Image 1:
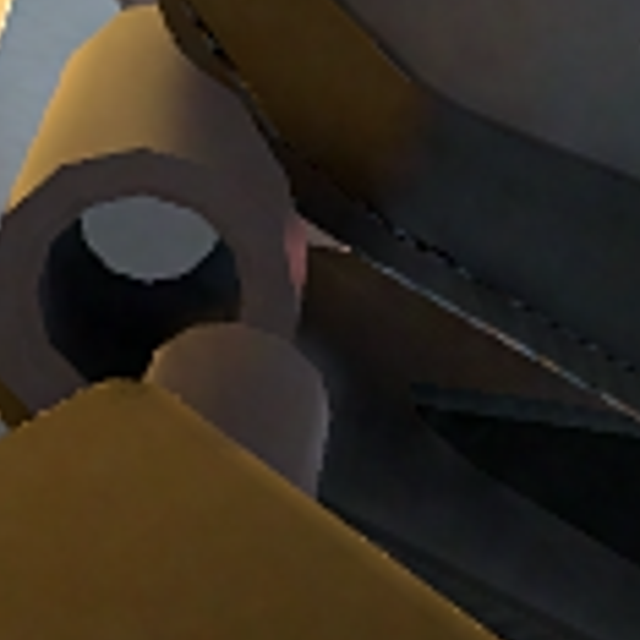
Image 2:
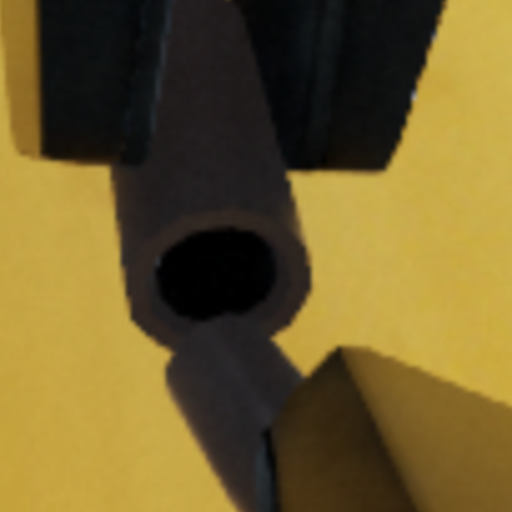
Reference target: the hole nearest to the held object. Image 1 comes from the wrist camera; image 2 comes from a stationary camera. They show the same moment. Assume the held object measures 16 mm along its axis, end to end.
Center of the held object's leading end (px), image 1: x=236, y=400
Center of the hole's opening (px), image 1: x=138, y=304
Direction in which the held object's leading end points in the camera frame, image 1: [0.16, -0.48, 0.86]
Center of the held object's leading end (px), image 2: x=215, y=360
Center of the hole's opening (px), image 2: x=219, y=283
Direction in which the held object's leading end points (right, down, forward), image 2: [-0.45, -0.44, 0.78]
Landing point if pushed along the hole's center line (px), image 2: x=197, y=236
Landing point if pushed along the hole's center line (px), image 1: x=249, y=313
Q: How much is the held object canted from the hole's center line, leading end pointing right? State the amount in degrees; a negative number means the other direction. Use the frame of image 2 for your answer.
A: -20
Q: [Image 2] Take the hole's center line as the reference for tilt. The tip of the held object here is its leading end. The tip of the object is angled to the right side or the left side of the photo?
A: It is angled to the left side.
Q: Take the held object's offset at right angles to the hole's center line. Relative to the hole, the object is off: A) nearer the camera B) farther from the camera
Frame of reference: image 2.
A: A
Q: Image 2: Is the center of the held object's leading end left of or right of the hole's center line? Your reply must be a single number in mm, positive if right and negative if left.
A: -1
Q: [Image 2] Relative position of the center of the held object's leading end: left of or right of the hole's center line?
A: Left
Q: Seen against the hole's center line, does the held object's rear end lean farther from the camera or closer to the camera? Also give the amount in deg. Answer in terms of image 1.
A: 20 degrees farther
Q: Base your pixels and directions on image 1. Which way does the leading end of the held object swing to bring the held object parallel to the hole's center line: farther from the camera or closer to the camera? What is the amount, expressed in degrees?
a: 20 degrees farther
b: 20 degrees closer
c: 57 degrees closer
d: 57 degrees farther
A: a
